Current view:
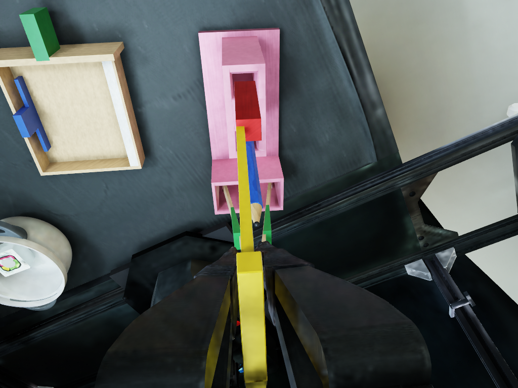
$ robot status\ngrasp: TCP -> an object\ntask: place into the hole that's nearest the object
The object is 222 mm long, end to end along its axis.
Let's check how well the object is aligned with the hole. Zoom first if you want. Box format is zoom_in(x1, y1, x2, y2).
zoom_in(180, 10, 290, 120)
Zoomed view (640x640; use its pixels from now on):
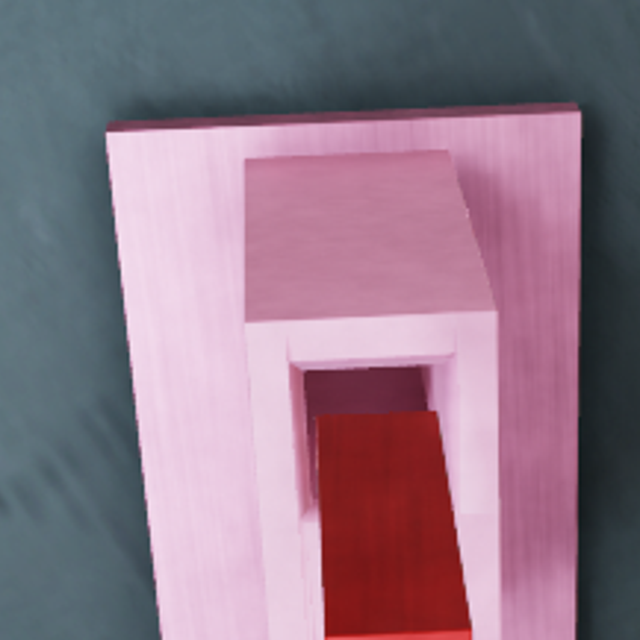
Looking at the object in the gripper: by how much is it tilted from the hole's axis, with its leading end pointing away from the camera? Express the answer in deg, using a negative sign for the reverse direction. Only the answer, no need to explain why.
-1
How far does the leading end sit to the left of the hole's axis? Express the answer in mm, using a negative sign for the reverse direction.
0.2
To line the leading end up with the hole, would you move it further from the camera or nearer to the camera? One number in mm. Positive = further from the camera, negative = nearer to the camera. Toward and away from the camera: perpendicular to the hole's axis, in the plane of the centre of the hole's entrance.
8.1
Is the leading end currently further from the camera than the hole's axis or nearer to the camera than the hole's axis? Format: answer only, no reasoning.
nearer
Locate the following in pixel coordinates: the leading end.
[379, 470]
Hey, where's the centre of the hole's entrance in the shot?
[376, 440]
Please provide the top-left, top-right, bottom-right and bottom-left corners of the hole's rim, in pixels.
[291, 365], [454, 357], [457, 511], [302, 519]
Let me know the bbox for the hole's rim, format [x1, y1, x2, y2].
[291, 357, 457, 519]
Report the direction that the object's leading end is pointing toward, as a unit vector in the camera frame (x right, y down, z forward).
[-0.07, -0.61, 0.79]
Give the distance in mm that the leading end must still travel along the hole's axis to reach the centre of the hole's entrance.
32.4 mm
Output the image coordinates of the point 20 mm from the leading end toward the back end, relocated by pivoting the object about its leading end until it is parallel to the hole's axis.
[387, 534]
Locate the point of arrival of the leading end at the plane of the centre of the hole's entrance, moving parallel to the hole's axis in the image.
[367, 382]
